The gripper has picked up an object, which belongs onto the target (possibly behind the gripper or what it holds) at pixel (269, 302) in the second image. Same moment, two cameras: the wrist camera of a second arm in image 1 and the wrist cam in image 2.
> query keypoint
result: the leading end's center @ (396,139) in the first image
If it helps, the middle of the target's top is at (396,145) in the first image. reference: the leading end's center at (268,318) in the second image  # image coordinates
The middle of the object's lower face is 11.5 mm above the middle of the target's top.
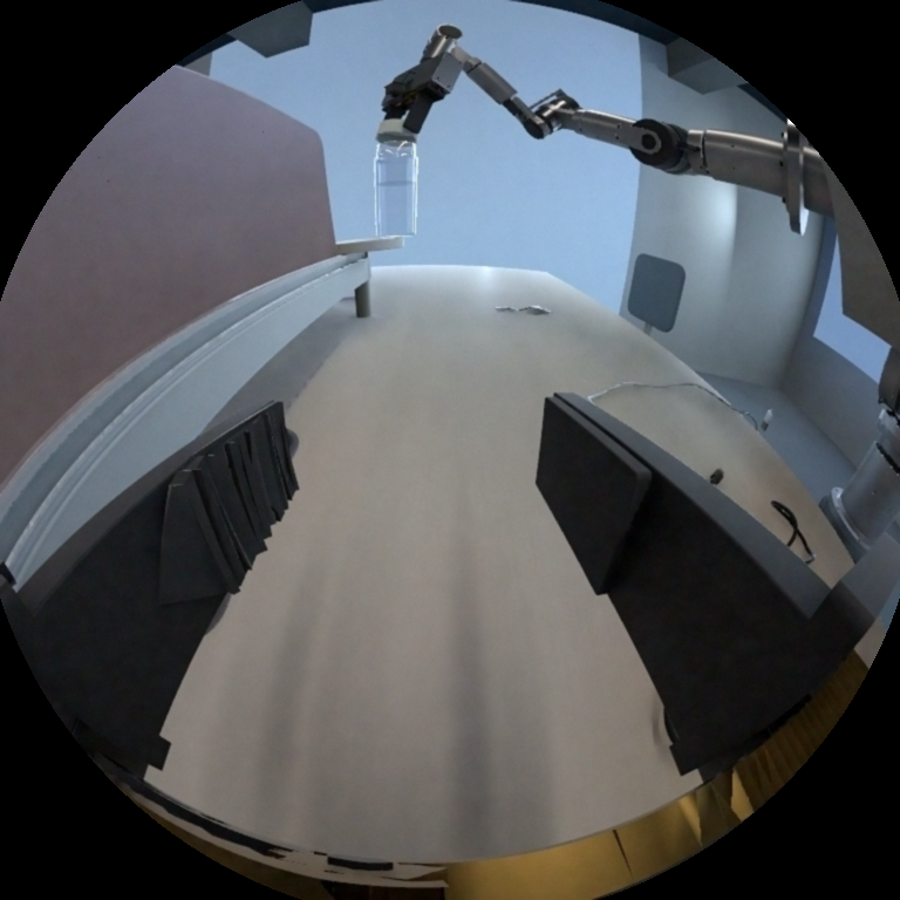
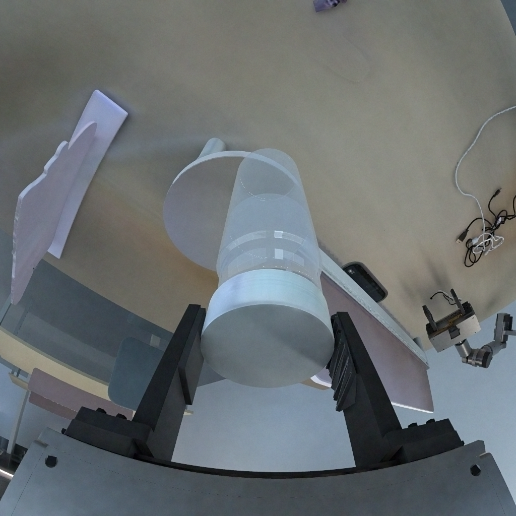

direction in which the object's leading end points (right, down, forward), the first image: [-0.17, 0.87, 0.46]
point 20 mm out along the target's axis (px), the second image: (270,331)
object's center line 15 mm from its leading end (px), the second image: (267,337)
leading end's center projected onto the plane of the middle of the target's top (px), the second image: (267,302)
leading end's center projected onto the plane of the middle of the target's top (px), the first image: (396,145)
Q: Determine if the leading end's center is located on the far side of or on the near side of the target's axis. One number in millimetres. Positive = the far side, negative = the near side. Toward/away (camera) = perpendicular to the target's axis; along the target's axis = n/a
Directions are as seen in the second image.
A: 0
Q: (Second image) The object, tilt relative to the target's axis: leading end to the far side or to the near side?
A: far side
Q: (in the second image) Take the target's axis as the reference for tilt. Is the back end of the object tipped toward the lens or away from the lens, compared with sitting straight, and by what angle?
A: Toward the lens, 13.8°
